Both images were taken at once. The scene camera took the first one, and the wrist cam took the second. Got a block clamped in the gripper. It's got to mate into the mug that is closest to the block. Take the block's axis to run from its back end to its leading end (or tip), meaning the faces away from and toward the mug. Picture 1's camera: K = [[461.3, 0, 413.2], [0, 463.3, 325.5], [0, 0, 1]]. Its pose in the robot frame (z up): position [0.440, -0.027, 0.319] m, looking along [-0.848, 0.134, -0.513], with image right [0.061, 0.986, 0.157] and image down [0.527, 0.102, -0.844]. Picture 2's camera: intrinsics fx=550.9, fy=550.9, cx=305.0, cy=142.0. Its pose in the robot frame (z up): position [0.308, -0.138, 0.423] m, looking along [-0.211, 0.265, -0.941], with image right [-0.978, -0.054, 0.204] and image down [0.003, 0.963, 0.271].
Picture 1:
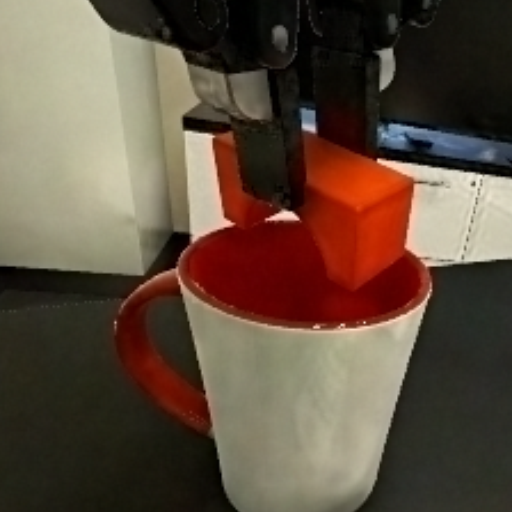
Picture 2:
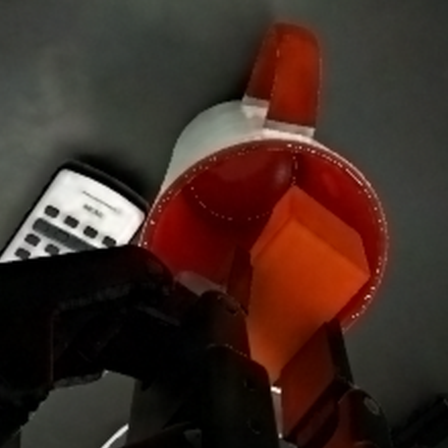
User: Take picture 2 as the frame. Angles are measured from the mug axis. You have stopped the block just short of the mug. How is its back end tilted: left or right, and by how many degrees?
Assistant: Left, 10.6°

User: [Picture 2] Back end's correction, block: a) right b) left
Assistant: a

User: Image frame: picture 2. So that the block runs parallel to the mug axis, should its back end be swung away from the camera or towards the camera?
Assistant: away

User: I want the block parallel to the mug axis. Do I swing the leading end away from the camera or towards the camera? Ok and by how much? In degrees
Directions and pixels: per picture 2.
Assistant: towards, 4.9 deg

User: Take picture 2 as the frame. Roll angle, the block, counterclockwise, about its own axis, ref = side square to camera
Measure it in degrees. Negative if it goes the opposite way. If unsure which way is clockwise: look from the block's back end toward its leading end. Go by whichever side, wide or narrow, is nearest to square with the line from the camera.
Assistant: -32.2

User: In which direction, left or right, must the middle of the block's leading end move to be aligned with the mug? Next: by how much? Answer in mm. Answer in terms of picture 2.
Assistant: right, 0.5 mm
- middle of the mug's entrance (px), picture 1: (312, 261)
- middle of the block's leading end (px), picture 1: (313, 237)
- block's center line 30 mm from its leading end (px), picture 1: (312, 156)
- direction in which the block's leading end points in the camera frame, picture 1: [-0.14, 0.72, 0.68]
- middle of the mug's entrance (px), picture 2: (269, 260)
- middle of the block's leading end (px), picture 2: (271, 273)
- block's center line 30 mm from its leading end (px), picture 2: (266, 322)
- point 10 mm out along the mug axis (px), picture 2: (273, 274)
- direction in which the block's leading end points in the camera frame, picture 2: [-0.01, -0.24, 0.97]
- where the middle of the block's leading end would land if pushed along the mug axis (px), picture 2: (267, 260)
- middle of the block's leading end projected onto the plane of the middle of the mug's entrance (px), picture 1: (312, 262)
